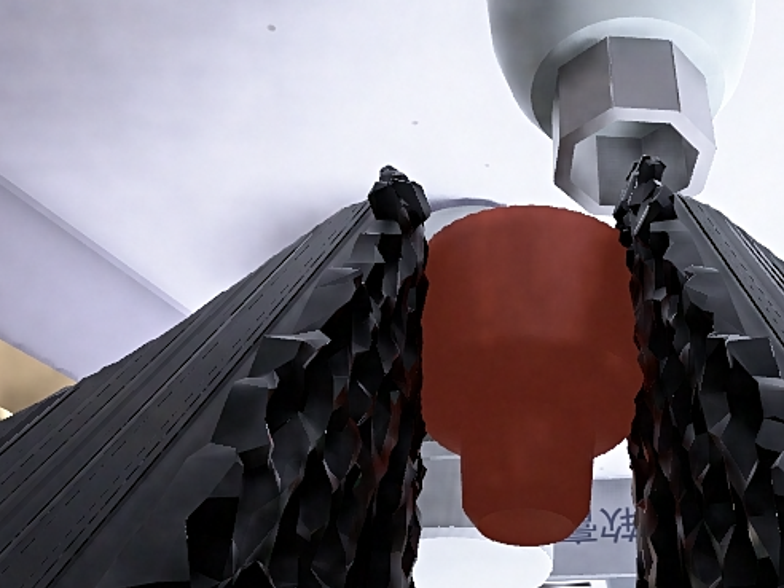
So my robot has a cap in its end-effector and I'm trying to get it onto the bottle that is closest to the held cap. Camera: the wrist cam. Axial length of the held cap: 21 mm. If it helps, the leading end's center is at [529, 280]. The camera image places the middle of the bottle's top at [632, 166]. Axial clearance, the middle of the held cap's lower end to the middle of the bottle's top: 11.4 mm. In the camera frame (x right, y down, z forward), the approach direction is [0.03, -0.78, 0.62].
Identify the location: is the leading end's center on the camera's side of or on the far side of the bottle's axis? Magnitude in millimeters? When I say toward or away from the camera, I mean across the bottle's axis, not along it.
1 mm to the far side

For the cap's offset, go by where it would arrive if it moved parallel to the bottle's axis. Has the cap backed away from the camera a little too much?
Yes

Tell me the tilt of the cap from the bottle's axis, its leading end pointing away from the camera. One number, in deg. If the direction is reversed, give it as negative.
-1

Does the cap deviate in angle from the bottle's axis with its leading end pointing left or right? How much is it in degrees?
0°

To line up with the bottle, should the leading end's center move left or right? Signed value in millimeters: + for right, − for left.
9

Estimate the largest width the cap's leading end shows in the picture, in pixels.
234

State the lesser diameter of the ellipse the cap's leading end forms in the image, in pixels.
140

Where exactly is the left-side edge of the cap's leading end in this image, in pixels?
[413, 283]

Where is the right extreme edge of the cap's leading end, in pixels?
[647, 277]

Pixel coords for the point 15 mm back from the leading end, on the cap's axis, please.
[527, 447]

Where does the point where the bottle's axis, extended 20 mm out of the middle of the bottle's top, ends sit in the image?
[646, 360]

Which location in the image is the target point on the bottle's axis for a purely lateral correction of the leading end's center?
[640, 269]

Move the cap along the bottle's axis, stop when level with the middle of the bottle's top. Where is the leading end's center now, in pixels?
[531, 178]

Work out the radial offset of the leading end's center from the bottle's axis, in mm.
9
